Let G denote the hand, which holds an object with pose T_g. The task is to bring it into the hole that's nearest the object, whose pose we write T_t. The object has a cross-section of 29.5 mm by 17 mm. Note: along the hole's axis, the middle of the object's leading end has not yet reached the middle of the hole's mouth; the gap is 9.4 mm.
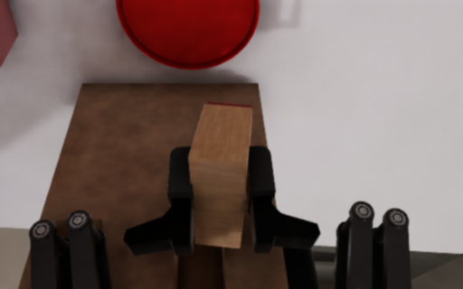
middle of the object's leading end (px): (222, 215)
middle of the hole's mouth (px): (199, 253)
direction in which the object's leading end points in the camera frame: [-0.02, 0.75, 0.66]
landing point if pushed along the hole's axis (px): (221, 225)
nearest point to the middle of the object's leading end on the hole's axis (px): (198, 244)
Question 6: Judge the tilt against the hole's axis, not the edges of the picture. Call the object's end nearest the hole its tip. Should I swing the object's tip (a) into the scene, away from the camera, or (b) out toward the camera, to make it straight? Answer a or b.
a
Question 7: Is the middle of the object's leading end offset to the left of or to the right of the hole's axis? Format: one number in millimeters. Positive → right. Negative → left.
9.2
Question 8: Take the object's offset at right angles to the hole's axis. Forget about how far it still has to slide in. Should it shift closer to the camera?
Yes
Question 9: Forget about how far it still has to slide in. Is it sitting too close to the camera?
No
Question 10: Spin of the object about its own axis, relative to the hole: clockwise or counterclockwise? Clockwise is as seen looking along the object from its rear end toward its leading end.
clockwise
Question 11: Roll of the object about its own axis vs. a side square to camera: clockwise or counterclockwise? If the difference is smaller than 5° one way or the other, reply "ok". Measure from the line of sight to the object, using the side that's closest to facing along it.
clockwise
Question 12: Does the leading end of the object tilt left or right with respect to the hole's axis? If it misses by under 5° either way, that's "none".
none
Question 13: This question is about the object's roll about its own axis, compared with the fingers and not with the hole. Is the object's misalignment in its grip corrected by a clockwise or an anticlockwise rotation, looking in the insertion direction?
Anticlockwise
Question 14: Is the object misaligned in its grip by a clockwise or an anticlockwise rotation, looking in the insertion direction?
Clockwise
